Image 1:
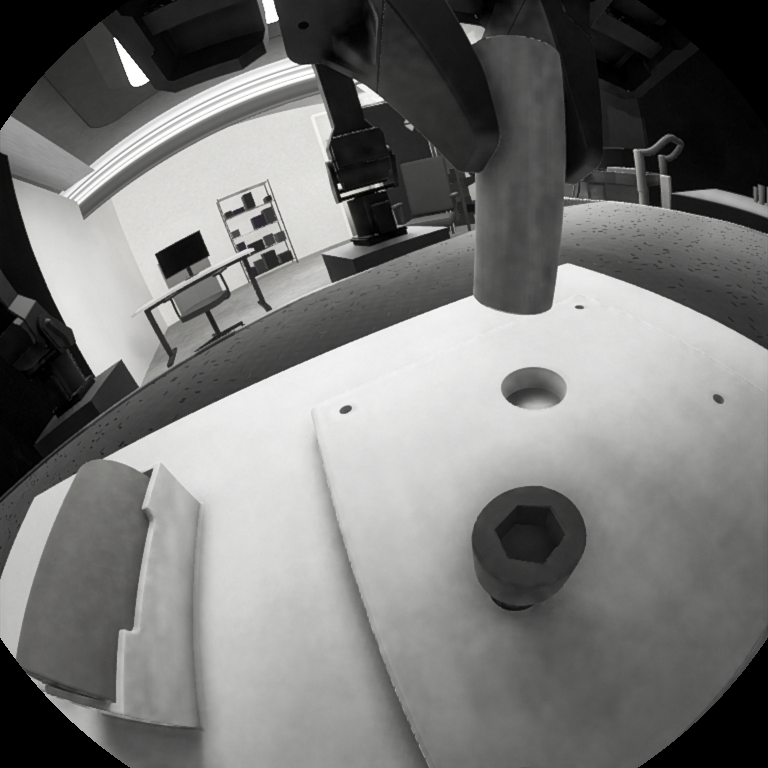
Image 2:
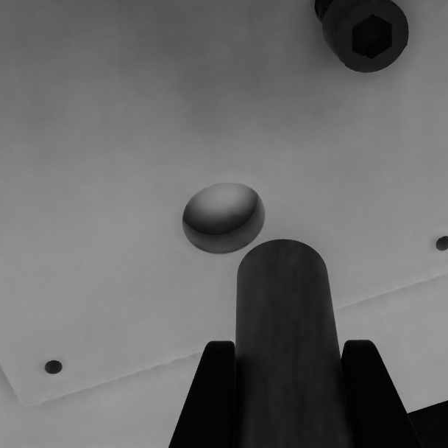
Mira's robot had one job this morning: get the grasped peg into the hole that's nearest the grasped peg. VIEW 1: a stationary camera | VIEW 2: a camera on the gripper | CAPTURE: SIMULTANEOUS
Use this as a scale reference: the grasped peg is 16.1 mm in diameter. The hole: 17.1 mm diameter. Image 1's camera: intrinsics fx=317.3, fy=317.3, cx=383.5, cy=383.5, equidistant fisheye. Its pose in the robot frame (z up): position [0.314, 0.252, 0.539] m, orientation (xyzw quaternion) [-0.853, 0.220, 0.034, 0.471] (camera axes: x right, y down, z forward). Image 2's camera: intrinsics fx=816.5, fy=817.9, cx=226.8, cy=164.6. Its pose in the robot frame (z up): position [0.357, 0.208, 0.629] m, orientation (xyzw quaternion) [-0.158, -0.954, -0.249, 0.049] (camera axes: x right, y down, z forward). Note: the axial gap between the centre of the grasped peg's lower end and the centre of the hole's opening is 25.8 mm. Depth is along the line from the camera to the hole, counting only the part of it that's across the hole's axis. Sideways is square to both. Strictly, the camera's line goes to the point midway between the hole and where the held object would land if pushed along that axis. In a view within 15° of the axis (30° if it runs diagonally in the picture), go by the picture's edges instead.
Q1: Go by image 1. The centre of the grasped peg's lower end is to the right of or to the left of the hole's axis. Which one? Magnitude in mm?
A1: 4.2 mm left
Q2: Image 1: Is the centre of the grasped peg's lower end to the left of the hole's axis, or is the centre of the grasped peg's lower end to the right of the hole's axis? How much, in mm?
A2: 4.2 mm left
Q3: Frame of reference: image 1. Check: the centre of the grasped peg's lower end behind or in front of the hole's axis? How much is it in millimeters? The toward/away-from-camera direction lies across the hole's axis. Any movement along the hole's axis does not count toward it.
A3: 5.3 mm in front
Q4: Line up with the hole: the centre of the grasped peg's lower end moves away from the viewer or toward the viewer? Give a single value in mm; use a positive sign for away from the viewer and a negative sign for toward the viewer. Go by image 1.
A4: +5.3
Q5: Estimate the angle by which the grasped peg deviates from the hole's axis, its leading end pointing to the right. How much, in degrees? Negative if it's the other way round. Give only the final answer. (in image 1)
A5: -11
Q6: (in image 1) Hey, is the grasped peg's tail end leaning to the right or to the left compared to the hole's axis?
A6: right
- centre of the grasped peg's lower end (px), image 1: [512, 300]
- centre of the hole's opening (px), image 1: [534, 386]
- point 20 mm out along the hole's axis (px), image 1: [533, 314]
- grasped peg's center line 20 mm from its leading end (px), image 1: [519, 198]
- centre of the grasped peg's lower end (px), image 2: [282, 276]
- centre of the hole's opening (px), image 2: [224, 218]
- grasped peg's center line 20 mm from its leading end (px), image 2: [286, 348]
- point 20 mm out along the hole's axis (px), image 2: [242, 274]
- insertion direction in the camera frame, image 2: [-0.17, -0.46, 0.87]
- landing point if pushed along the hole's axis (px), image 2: [253, 203]
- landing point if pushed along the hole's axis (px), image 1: [517, 399]
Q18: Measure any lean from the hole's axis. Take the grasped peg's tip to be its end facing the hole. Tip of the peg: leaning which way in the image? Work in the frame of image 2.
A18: Right
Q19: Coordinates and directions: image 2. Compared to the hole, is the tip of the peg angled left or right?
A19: Right.
